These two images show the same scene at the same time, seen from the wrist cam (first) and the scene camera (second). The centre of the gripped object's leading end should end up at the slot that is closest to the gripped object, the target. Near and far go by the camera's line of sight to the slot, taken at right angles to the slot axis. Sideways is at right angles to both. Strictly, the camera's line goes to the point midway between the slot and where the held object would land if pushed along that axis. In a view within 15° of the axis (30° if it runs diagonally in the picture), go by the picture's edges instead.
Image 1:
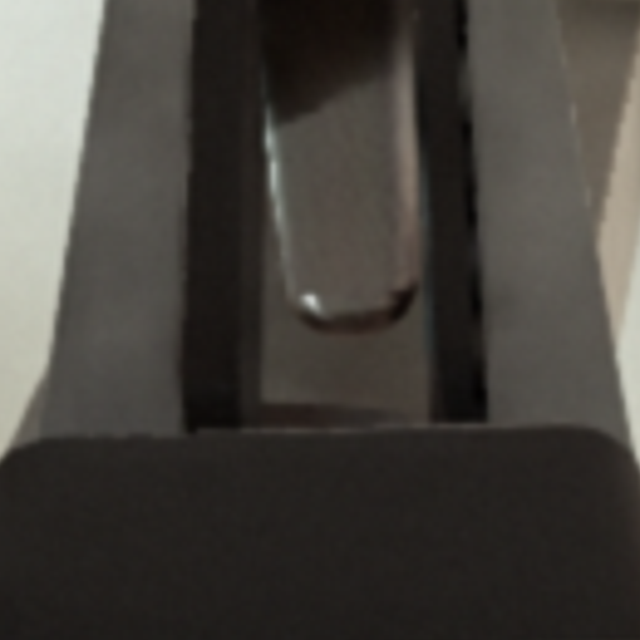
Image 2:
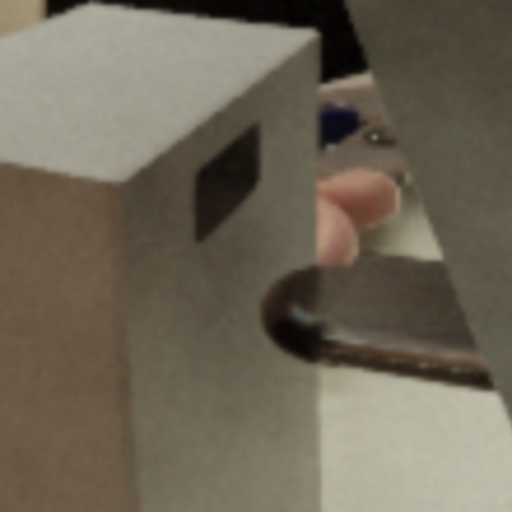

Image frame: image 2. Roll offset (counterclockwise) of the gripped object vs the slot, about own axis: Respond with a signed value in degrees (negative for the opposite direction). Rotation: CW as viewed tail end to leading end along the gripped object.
12

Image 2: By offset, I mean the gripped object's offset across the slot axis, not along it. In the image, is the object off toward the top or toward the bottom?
Bottom

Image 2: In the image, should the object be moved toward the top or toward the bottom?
Top

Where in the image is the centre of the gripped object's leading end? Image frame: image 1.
(355, 339)

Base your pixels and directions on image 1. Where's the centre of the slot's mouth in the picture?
(320, 425)

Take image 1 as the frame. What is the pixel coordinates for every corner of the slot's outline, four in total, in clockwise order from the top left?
(240, 399), (414, 410), (402, 452), (226, 440)

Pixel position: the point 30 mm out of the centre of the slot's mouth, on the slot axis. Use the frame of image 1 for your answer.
(284, 52)

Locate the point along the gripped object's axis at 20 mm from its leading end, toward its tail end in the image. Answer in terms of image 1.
(336, 94)

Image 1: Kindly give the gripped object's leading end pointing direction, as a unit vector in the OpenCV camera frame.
[0.05, 0.85, 0.52]

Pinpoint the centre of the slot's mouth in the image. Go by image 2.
(229, 180)

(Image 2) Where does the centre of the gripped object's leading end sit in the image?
(264, 296)

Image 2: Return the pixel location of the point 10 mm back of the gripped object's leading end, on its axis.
(431, 321)

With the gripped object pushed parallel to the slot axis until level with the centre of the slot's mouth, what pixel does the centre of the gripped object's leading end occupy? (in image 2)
(223, 289)

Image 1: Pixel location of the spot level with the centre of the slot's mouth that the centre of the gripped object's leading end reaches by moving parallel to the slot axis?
(357, 368)

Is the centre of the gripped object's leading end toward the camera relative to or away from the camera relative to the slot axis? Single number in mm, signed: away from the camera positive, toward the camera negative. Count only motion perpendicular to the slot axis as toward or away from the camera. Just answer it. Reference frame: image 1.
6.1

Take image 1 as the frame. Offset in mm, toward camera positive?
-6.1 mm
